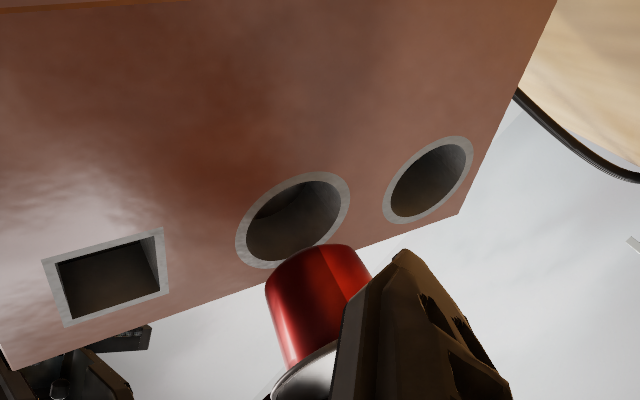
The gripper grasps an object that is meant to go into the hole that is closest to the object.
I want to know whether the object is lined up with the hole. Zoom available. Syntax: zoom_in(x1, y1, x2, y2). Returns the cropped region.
zoom_in(160, 120, 420, 380)
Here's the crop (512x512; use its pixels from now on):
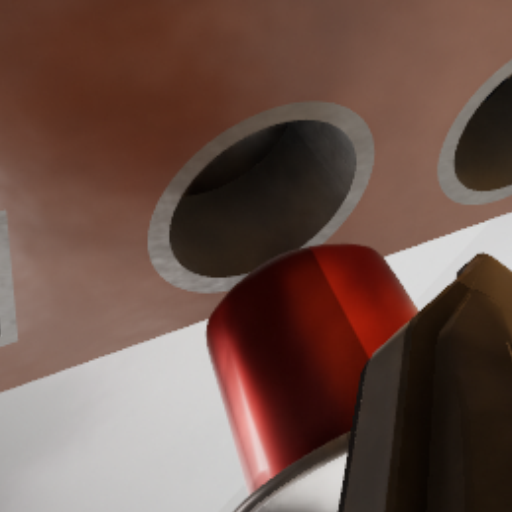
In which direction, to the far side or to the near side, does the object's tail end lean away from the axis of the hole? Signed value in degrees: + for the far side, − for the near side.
5
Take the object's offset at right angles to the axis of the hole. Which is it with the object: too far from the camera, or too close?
Too close to the camera, 3.4 mm.
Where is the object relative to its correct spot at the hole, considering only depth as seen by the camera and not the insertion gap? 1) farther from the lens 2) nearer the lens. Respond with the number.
2
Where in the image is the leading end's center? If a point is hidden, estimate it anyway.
[284, 274]
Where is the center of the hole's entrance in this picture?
[266, 202]
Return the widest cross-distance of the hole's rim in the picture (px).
211 px
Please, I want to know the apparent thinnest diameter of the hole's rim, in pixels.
123 px
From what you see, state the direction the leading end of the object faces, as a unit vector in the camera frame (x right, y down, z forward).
[-0.39, -0.76, 0.52]
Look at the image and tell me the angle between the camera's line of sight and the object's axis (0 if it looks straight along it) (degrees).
64 deg
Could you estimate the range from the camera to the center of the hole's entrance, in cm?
13.4 cm
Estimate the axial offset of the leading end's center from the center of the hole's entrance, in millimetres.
12.9 mm
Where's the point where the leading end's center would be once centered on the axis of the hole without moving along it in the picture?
[314, 271]
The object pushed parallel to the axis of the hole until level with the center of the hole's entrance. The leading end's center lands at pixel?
[237, 204]
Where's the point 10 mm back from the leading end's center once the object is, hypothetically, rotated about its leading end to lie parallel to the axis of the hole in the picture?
[325, 335]
